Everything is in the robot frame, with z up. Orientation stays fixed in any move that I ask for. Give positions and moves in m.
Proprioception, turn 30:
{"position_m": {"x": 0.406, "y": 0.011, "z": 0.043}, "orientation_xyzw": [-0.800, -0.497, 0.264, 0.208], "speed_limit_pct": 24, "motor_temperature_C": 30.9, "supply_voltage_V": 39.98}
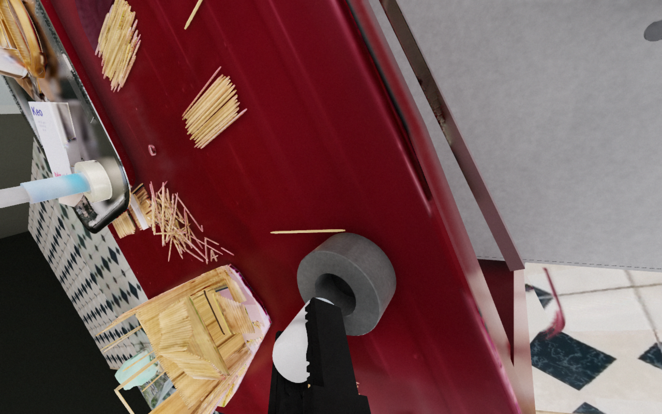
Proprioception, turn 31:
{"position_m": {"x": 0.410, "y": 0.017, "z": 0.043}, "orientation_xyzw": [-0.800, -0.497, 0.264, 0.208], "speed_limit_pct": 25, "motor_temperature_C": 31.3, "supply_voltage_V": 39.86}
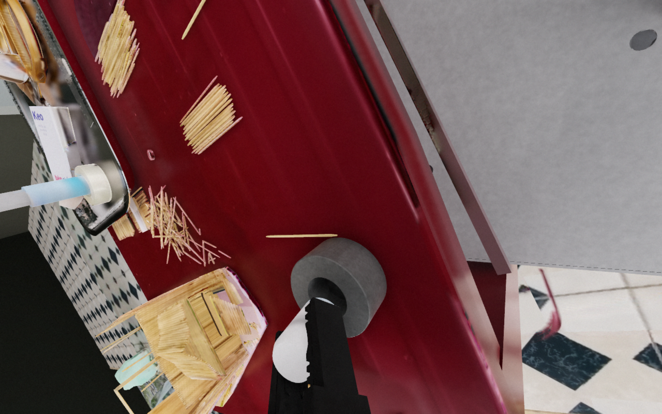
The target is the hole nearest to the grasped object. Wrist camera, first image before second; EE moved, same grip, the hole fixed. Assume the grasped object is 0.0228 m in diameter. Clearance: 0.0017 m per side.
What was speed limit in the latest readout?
25%
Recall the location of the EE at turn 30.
{"x": 0.406, "y": 0.011, "z": 0.043}
